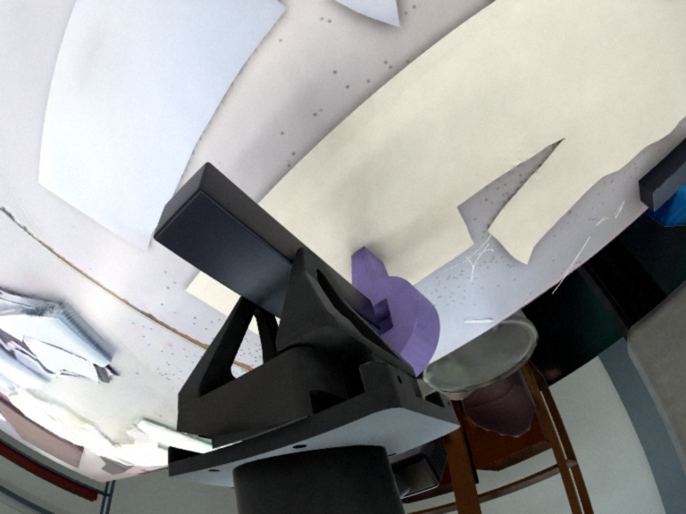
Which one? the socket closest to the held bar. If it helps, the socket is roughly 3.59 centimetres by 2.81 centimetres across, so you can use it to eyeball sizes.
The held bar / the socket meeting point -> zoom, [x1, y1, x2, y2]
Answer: [180, 200, 440, 460]
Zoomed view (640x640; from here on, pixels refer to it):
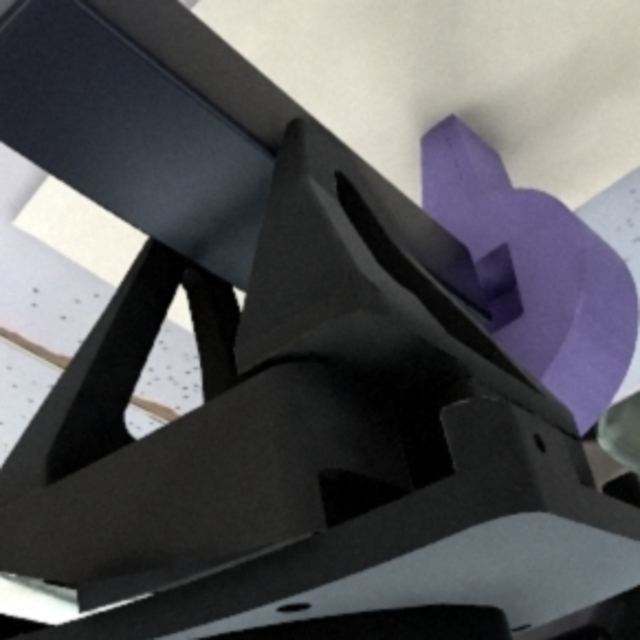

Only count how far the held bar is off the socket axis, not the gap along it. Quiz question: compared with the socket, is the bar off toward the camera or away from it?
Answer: Away from it

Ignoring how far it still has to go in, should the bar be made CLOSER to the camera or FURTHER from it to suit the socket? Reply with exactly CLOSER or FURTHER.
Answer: CLOSER

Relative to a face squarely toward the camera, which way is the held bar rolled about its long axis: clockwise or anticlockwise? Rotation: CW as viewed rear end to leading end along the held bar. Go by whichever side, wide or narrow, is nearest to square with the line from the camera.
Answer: clockwise

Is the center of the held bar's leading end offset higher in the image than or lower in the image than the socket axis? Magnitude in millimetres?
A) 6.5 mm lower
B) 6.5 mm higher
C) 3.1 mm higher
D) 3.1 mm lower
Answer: A

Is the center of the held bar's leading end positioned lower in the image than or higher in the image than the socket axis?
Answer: lower

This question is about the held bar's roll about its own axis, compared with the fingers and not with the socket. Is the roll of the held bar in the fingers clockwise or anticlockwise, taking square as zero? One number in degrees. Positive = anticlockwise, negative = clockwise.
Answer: 0

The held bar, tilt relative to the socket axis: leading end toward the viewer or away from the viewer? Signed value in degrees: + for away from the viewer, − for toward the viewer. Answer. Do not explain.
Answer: 13

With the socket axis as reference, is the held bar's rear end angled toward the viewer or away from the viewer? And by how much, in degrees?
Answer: 13° toward

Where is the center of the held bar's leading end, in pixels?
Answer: (431, 312)

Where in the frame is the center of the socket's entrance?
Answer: (466, 307)

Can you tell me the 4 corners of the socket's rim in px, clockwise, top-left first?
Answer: (415, 301), (507, 240), (524, 314), (423, 375)

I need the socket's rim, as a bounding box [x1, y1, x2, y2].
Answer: [415, 240, 524, 375]

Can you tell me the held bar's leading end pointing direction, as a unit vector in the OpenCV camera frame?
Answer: [0.56, 0.51, 0.65]

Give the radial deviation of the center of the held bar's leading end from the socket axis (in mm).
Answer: 7.5
